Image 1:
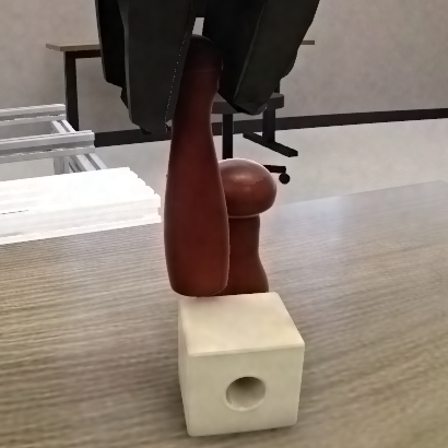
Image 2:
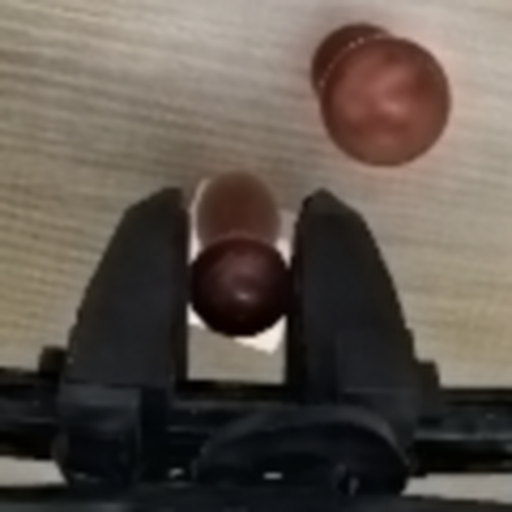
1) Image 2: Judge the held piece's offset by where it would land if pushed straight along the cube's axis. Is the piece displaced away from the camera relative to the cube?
No
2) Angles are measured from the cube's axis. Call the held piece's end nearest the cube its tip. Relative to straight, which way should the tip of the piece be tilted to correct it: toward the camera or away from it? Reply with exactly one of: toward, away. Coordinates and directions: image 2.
toward
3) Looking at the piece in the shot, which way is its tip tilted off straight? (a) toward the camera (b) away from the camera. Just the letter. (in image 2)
b
